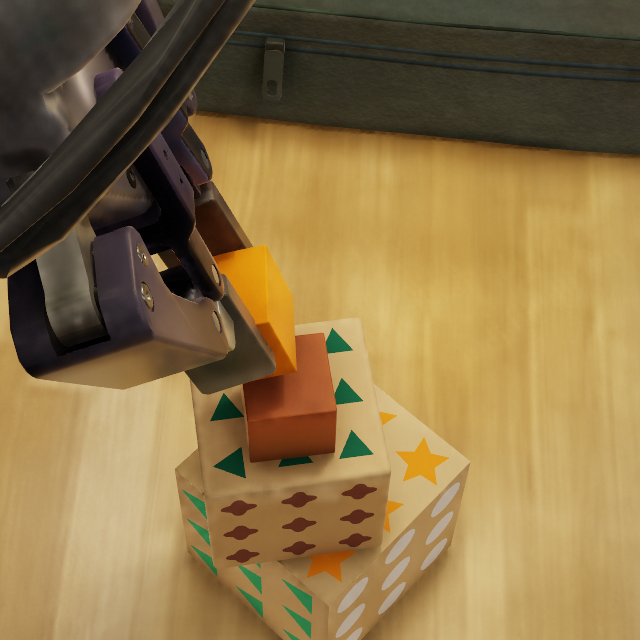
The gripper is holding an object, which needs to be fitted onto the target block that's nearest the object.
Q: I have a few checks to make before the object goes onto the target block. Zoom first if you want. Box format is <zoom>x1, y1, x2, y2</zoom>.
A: <zoom>90, 220, 360, 490</zoom>
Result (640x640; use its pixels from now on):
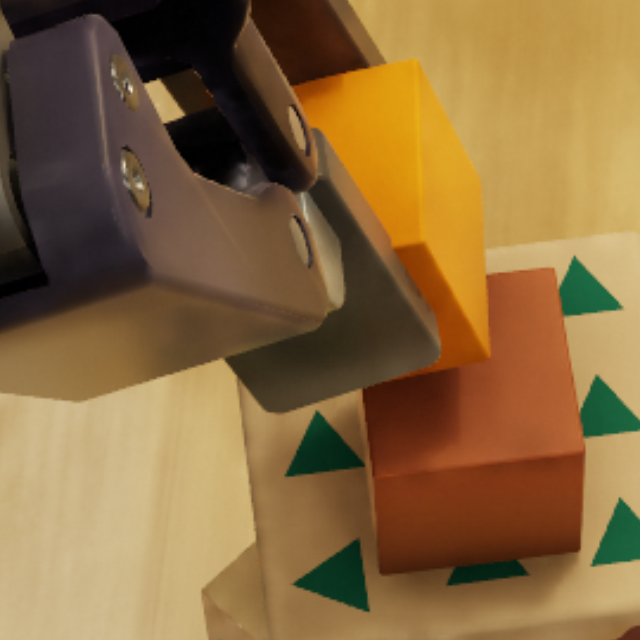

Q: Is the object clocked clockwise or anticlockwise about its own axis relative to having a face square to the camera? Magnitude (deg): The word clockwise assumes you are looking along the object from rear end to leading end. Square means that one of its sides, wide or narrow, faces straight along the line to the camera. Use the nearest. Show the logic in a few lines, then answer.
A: Across its leading end, its midline runs from [279, 311] to [486, 269]
Square to the camera, that would run from [288, 346] to [476, 235]
So it's rolled about 24° clockwise
Answer: clockwise, 24°

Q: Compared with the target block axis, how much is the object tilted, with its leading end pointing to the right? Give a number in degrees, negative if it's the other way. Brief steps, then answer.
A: Leading end at [382, 290]
10 mm back along its center line: [355, 244]
If it were straight, that would be at [380, 245]
The difference has a component of 25.2 px to the left
At about 8.8 px/mm, that's 25.2 / 8.8 = 2.9 mm
Its rear end leans asin(2.9 / 10) = 17° that way, so its leading end points to the right
Answer: 17

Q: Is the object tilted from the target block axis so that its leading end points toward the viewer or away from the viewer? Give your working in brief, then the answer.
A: Leading end at [382, 290]
10 mm back along its center line: [355, 244]
If it were straight, that would be at [380, 245]
The difference has a component of 3.1 px away from the viewer
At about 7.44 px/mm, that's 3.1 / 7.44 = 0.4 mm
Its rear end leans asin(0.4 / 10) = 2° that way, so its leading end points toward the viewer
Answer: toward

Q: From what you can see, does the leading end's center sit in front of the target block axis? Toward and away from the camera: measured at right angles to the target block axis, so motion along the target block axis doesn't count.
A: no

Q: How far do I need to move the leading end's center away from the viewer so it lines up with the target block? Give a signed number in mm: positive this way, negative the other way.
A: -8.0

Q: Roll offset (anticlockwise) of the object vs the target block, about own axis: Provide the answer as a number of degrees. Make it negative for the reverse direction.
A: -5

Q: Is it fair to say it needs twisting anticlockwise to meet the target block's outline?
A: Yes

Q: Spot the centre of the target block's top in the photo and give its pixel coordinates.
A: [465, 368]

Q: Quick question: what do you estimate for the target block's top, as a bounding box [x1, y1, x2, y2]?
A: [347, 263, 587, 478]

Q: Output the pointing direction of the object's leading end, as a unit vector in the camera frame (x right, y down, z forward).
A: [0.27, 0.54, 0.80]

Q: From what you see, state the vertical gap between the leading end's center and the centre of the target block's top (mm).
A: 4.9 mm

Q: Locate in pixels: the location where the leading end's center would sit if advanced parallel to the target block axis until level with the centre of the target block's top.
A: [383, 312]
